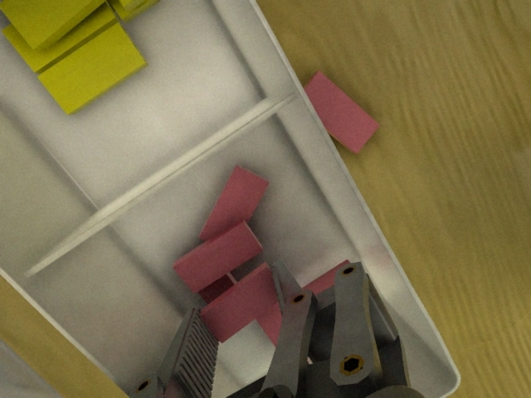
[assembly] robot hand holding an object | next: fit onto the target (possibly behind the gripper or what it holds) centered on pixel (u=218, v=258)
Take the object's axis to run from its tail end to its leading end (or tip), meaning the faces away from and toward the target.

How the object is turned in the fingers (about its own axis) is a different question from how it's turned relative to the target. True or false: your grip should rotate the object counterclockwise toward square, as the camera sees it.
False
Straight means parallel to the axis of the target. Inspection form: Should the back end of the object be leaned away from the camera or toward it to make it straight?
The back end should be leaned 4° away from the camera.
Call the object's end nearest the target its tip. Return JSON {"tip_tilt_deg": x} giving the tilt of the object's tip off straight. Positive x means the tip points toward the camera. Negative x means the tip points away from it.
{"tip_tilt_deg": -4}
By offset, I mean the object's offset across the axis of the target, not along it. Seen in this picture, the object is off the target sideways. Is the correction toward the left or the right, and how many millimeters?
Toward the left, 12 mm
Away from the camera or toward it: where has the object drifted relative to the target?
Away from it
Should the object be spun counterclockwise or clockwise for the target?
Clockwise
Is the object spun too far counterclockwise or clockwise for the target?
Counterclockwise
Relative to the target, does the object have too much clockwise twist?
No.
